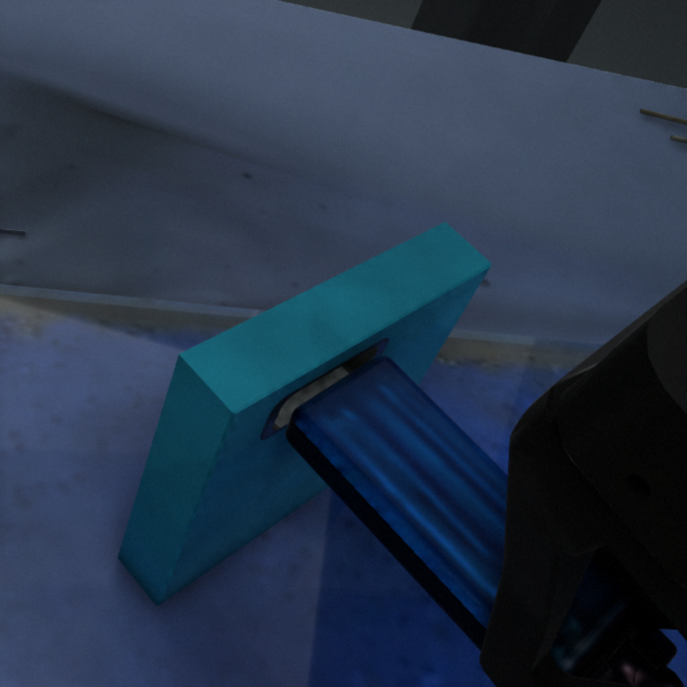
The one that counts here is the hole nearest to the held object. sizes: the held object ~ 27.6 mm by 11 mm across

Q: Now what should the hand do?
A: Turn the held object 5° clockwise, as seen from its tail end. Then push it straight in.
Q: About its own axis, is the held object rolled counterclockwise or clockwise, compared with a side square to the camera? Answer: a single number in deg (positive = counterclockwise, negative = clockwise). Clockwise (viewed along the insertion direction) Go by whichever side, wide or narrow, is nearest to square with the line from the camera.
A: -34
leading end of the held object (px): [332, 390]
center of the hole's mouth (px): [326, 387]
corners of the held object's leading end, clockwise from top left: [288, 408], [384, 346], [371, 375], [278, 435]
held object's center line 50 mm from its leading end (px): [510, 575]
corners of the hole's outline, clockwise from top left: [284, 399], [382, 342], [363, 377], [268, 435]
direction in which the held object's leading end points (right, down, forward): [-0.67, -0.67, 0.32]
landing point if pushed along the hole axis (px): [328, 386]
